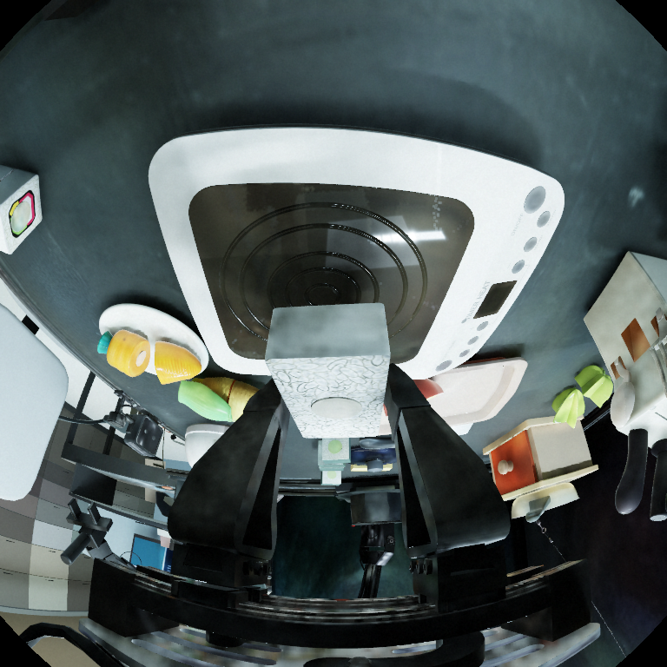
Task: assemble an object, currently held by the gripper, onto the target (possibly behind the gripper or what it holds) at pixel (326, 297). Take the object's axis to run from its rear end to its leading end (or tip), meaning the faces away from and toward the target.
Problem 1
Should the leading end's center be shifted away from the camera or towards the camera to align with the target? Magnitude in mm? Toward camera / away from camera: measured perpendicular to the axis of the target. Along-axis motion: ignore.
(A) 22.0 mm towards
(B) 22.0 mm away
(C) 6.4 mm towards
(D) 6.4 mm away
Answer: C

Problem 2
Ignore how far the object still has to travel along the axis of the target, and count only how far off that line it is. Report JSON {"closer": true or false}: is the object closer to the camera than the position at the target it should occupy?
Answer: {"closer": false}

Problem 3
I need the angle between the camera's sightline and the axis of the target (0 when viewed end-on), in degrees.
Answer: 45°

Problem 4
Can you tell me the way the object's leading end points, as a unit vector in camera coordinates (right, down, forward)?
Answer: [0.01, -0.79, 0.62]

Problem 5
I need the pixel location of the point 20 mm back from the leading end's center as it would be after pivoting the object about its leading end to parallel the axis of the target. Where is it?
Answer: (335, 407)

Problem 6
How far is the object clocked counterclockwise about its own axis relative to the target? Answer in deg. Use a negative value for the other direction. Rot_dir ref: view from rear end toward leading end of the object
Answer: 8

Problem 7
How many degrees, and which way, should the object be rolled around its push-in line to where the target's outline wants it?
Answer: 8° clockwise.

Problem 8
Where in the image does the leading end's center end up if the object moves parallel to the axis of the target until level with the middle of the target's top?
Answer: (335, 307)

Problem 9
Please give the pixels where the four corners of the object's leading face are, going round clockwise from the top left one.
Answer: (272, 307), (384, 301), (375, 398), (305, 400)

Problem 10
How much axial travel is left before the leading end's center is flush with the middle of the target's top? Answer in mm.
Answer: 31.6 mm

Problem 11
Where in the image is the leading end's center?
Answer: (335, 363)

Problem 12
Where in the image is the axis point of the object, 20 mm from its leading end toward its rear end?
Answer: (335, 407)

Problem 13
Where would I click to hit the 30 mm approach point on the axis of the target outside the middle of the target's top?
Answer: (325, 351)

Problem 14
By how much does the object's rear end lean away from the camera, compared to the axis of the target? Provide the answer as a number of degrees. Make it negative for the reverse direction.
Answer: 0
